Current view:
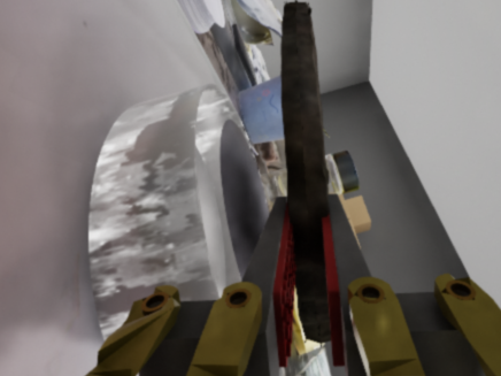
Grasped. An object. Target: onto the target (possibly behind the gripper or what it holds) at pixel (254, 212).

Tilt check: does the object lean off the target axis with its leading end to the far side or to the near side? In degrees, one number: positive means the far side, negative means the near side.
1
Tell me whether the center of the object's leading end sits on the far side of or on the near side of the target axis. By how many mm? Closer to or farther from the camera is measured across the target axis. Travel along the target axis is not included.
Unclear from this view: somewhere between 13.0 mm to the near side and 3.0 mm to the far side. I'd look again from closer, or from another side.
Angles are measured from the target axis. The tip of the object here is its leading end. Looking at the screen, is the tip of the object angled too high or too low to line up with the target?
Too high
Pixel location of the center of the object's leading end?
[295, 161]
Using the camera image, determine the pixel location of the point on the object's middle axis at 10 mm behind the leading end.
[309, 160]
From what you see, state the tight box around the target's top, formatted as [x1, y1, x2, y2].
[220, 119, 280, 330]
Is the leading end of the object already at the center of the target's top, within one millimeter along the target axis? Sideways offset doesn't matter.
No
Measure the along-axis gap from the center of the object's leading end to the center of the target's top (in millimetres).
37.5 mm
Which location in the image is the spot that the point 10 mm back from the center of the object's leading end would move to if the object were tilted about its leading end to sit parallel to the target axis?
[309, 157]
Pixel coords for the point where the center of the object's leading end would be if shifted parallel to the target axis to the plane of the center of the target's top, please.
[243, 176]
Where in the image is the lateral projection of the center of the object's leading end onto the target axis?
[305, 198]
